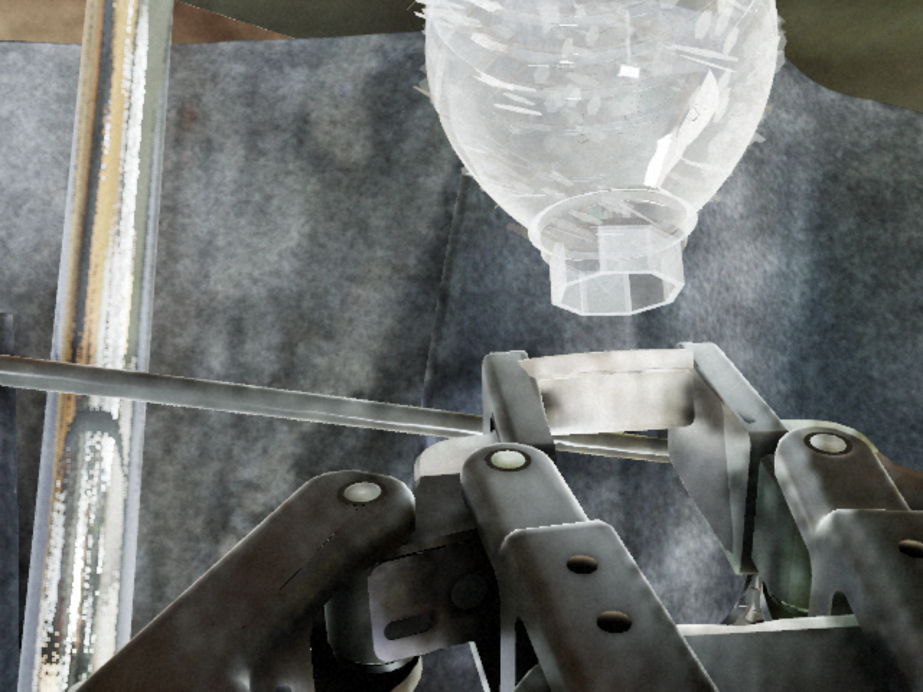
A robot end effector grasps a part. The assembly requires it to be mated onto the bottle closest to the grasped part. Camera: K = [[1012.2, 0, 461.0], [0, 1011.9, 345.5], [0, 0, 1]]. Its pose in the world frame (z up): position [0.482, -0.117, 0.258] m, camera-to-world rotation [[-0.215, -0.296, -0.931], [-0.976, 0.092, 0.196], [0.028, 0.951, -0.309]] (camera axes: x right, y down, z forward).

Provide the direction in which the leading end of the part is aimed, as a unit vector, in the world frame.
[0.24, -0.02, -0.97]
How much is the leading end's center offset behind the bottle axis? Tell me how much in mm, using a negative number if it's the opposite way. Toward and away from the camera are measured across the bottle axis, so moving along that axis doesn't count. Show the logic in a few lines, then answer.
Leading end at (602, 357), bottle at (617, 294)
Gap along the axis ≈ 13.7 mm
Pushed straight on, it lands at (596, 278)
Its miss has a component of 17.6 px toward the viewer
Scale that way ≈ 2.1 px/mm
Offset = 17.6 / 2.1 = 8.4 mm
So: -8.4
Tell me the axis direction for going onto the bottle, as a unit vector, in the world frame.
[0.00, 0.00, -1.00]
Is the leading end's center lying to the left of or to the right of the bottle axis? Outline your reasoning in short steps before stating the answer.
Leading end at (602, 357), bottle at (617, 294)
Gap along the axis ≈ 13.7 mm
Pushed straight on, it lands at (596, 278)
Its miss has a component of 18.8 px to the left
Scale that way ≈ 5.96 px/mm
Offset = 18.8 / 5.96 = 3.2 mm
So: Left
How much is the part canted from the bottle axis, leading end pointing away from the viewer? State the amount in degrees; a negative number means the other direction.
-14
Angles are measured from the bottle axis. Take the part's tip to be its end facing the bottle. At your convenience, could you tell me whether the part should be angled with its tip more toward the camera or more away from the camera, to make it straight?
Away
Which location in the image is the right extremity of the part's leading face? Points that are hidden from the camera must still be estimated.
(692, 351)
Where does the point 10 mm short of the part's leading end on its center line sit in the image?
(607, 418)
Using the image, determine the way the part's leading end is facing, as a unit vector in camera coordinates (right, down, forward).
[-0.06, -1.00, 0.08]
